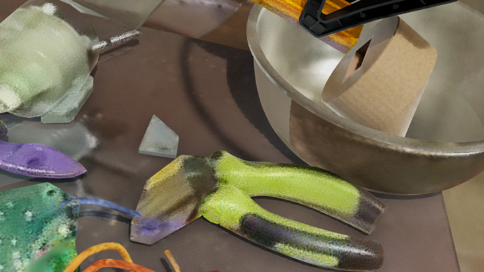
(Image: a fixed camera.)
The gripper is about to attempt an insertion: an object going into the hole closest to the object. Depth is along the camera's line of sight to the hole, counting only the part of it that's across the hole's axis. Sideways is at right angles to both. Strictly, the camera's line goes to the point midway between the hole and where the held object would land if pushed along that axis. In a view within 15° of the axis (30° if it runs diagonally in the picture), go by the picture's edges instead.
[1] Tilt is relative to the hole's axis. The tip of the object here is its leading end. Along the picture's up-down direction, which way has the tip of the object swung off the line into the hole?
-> Upward
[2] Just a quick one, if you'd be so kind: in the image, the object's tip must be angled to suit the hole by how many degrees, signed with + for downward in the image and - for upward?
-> +8°
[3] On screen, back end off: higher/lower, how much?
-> Lower, 8°
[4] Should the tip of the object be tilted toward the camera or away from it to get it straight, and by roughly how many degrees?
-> Away from the camera, 3°
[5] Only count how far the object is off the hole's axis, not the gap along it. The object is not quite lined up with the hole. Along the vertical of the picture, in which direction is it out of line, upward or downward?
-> Upward
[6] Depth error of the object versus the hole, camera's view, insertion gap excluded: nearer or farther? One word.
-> farther
